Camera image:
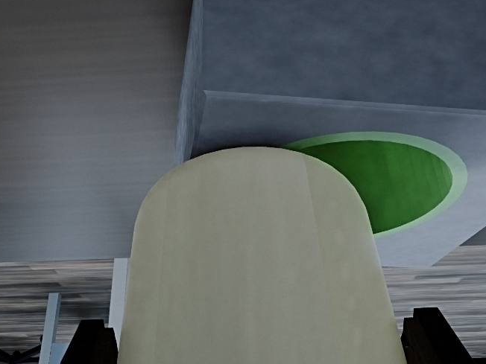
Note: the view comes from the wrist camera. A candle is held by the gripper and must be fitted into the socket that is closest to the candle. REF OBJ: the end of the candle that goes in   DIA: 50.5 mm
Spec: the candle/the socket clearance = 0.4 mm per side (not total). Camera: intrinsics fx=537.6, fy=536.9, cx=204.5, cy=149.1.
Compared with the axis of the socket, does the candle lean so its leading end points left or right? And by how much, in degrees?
2 degrees left
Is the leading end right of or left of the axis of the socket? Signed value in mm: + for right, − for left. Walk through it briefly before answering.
Leading end at (249, 222), socket at (337, 198)
Gap along the axis ≈ 7.9 mm
Pushed straight in, it lands at (247, 191)
Its miss has a component of 88.2 px left
Scale that way ≈ 4.29 px/mm
Offset = 88.2 / 4.29 = 20.6 mm
Answer: -20.6
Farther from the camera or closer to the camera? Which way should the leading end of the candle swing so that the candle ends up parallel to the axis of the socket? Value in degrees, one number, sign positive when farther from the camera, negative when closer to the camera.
-13
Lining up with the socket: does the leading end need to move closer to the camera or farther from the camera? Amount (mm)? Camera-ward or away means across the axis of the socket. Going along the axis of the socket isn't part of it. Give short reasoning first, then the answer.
Leading end at (249, 222), socket at (337, 198)
Gap along the axis ≈ 7.9 mm
Pushed straight in, it lands at (247, 191)
Its miss has a component of 15.7 px closer to the camera
Scale that way ≈ 1.92 px/mm
Offset = 15.7 / 1.92 = 8.2 mm
Answer: 8.2 mm farther
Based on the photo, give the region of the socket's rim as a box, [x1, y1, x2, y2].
[229, 140, 452, 240]
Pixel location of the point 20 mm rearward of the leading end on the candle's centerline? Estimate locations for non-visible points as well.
(254, 302)
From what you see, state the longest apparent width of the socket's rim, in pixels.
224
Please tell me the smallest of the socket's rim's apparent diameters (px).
97
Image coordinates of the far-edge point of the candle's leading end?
(262, 281)
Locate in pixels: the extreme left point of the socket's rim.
(230, 208)
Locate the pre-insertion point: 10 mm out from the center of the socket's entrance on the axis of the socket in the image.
(343, 238)
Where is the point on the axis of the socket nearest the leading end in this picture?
(341, 229)
